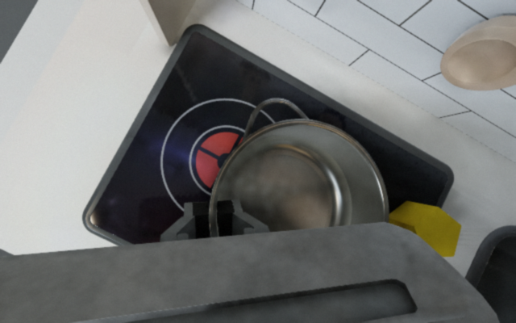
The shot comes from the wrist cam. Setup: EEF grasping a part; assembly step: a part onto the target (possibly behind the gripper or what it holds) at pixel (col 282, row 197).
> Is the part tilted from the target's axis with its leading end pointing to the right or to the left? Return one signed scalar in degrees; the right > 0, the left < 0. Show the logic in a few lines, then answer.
Leading end at [280, 206]
50 mm back along its center line: [304, 213]
If it were straight, that would be at [295, 218]
The difference has a component of 8.7 px to the right
At about 1.53 px/mm, that's 8.7 / 1.53 = 5.7 mm
Its rear end leans asin(5.7 / 50) = 7° that way, so its leading end points to the left
=> -7

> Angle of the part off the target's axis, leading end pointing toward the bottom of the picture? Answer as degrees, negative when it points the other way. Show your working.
Leading end at [280, 206]
50 mm back along its center line: [304, 213]
If it were straight, that would be at [295, 218]
The difference has a component of 4.5 px toward the top of the picture
At about 1.57 px/mm, that's 4.5 / 1.57 = 2.9 mm
Its rear end leans asin(2.9 / 50) = 3° that way, so its leading end points toward the bottom of the picture
=> 3

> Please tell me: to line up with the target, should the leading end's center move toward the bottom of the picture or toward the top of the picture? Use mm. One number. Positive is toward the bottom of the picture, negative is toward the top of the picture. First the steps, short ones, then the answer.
Leading end at [280, 206], target at [282, 197]
Gap along the axis ≈ 12.0 mm
Pushed straight on, it lands at [277, 204]
Its miss has a component of 7.5 px toward the bottom of the picture
Scale that way ≈ 1.17 px/mm
Offset = 7.5 / 1.17 = 6.4 mm
=> -6.4
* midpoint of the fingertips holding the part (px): [212, 209]
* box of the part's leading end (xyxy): [221, 147, 334, 267]
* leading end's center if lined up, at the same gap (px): [284, 198]
